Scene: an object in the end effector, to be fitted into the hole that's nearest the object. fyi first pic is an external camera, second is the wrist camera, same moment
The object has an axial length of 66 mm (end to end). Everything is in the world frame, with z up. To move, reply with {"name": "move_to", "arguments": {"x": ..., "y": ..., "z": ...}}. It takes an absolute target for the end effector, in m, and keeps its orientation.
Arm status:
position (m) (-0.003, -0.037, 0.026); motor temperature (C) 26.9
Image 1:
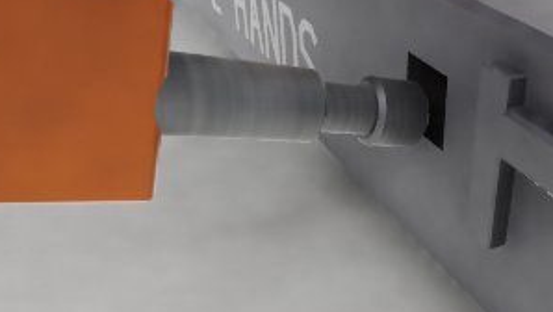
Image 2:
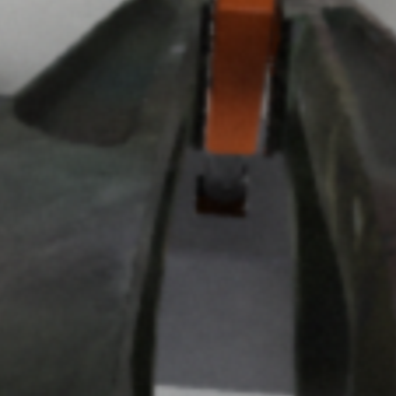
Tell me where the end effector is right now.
(-0.003, -0.037, 0.026)
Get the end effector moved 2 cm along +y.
{"name": "move_to", "arguments": {"x": -0.003, "y": -0.017, "z": 0.026}}
